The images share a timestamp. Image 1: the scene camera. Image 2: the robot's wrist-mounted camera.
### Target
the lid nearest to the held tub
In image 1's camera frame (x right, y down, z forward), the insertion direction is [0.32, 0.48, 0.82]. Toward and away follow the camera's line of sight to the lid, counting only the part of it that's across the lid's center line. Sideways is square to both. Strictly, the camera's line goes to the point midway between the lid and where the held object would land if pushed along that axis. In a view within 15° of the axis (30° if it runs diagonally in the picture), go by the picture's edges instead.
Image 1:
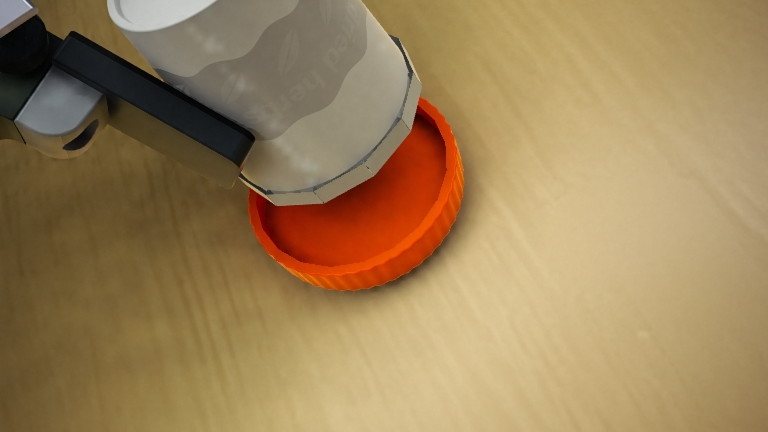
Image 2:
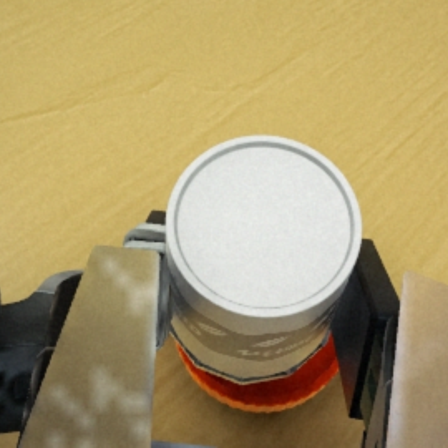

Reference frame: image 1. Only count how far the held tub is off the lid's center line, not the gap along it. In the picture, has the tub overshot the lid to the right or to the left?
It has overshot to the right.
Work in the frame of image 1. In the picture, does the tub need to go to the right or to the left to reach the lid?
It needs to go to the left.
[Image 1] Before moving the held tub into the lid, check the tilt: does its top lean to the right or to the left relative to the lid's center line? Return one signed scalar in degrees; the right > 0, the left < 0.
-5
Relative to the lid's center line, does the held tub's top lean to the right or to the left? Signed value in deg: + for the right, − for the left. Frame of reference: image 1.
-5
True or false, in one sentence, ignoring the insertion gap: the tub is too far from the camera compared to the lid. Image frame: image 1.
True, it is too far from the camera.
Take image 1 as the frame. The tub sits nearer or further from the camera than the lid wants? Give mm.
Further, 4.1 mm.
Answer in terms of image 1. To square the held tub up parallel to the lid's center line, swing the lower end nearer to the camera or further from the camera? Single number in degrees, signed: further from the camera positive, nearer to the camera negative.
7
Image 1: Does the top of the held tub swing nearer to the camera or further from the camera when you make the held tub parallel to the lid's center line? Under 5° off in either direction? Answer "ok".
nearer
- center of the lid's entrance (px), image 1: (348, 174)
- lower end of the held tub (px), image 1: (326, 118)
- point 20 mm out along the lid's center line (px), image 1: (315, 125)
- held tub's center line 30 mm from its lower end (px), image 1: (250, 25)
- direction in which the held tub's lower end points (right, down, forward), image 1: [0.43, 0.51, 0.74]
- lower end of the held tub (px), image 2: (251, 293)
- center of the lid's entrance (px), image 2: (264, 311)
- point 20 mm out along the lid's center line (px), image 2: (271, 281)
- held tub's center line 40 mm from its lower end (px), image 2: (261, 237)
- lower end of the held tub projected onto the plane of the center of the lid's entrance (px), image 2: (247, 316)
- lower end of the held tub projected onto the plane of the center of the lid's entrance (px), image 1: (351, 156)
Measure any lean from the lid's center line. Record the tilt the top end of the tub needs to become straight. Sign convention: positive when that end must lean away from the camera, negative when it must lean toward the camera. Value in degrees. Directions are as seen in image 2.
8°
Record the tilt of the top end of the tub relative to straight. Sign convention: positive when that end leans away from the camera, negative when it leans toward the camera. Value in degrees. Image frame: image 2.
-8°
